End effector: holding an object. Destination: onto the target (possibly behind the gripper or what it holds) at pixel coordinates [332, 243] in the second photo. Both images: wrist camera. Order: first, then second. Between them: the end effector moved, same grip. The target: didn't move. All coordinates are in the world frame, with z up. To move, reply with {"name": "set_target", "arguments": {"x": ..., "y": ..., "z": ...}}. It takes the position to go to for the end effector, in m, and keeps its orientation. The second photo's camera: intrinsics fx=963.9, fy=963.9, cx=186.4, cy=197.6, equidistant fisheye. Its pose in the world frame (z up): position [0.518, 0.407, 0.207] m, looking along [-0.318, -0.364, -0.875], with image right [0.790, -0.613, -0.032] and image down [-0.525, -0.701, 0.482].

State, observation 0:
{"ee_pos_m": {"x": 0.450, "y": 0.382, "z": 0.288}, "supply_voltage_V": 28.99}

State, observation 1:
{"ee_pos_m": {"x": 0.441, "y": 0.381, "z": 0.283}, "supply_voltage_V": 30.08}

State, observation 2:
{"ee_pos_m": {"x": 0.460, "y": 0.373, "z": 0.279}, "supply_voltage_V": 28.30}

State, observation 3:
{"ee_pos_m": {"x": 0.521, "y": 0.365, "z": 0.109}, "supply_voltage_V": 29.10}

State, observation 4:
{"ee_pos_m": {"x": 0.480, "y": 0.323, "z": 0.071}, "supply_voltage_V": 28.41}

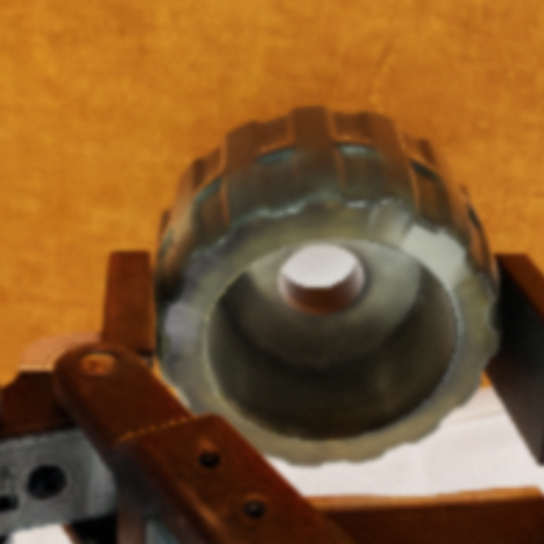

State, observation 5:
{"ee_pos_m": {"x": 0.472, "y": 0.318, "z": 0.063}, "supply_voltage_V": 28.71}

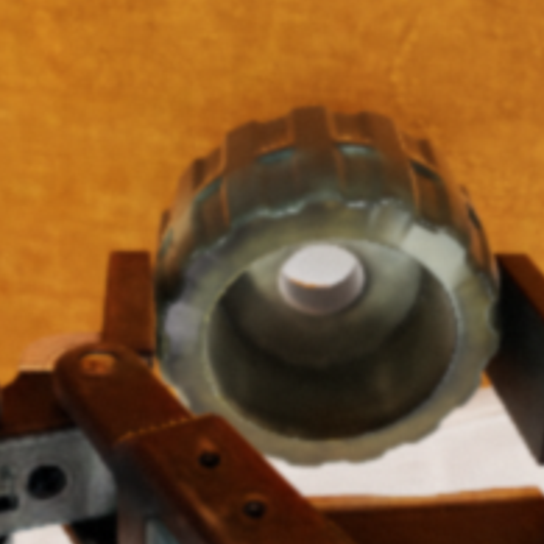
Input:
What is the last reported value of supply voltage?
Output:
28.71 V
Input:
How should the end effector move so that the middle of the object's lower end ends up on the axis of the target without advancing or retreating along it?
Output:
{"name": "set_target", "arguments": {"x": 0.474, "y": 0.314, "z": 0.063}}
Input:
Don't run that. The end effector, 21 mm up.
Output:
{"name": "set_target", "arguments": {"x": 0.472, "y": 0.318, "z": 0.084}}
